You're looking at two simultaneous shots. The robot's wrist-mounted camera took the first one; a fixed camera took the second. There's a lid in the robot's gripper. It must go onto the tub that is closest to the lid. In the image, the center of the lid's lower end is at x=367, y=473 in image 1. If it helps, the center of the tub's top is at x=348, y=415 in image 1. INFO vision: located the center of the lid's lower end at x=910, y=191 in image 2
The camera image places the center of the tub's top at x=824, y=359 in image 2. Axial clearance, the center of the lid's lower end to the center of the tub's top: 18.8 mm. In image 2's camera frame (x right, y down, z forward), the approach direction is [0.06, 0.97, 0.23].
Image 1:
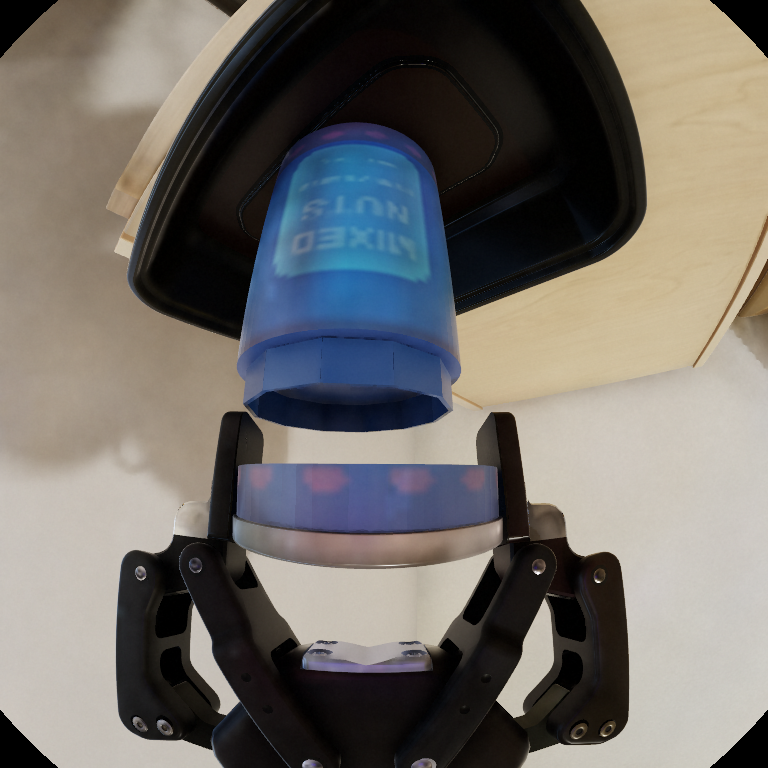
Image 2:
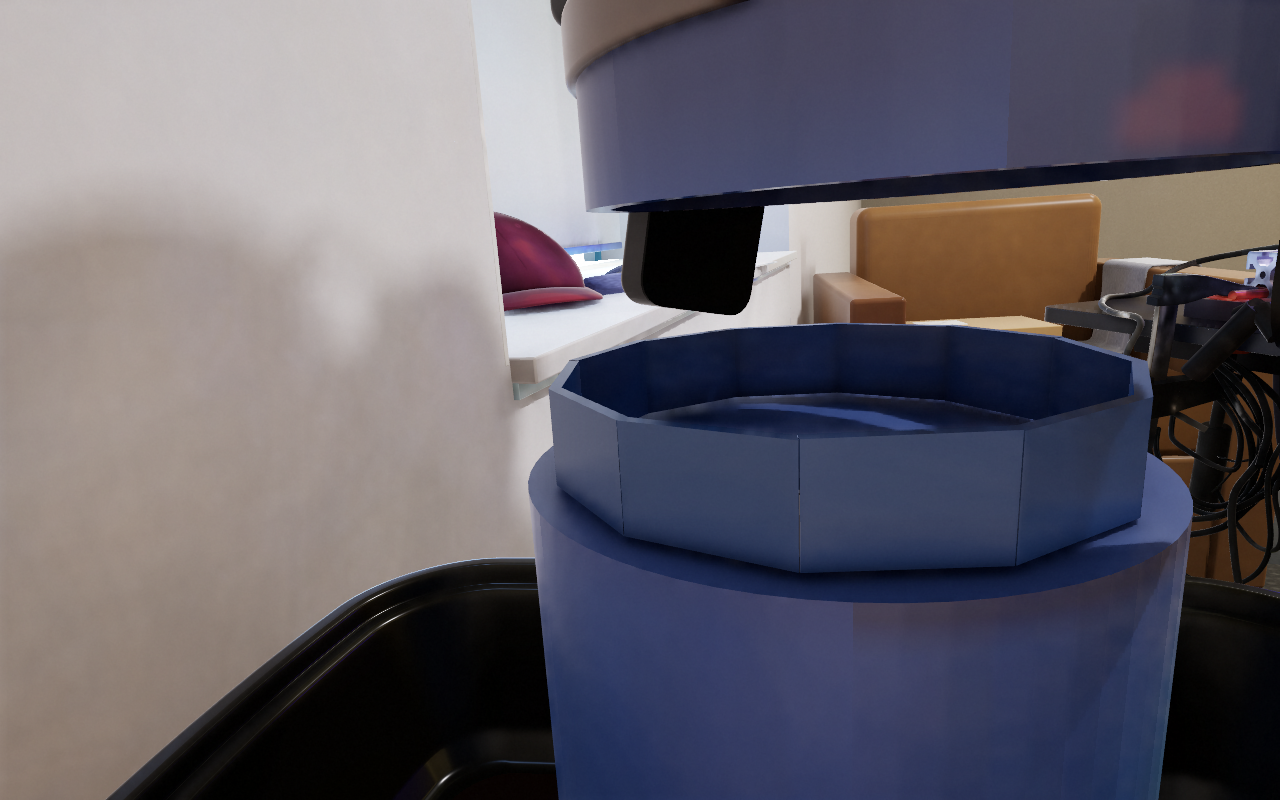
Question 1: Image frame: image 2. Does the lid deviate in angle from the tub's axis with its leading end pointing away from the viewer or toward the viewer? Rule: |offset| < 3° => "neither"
neither
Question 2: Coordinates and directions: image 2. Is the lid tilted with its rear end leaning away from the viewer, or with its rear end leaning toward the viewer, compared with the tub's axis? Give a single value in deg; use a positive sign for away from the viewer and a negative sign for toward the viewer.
0
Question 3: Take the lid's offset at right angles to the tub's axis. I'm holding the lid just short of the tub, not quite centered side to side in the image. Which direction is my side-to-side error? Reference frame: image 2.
Rightward.
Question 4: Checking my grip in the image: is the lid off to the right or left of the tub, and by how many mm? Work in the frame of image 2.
Right, 9.4 mm
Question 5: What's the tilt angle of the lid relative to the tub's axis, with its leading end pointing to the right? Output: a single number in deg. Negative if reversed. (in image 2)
0
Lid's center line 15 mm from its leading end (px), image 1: x=367, y=524
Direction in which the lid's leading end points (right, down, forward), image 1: [0.00, -0.95, 0.30]
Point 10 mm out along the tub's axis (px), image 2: x=824, y=275
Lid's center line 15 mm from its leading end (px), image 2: x=912, y=47
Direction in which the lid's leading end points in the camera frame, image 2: [0.07, 0.97, 0.22]
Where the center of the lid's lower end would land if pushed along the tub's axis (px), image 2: x=906, y=355
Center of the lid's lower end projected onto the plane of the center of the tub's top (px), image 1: x=367, y=410
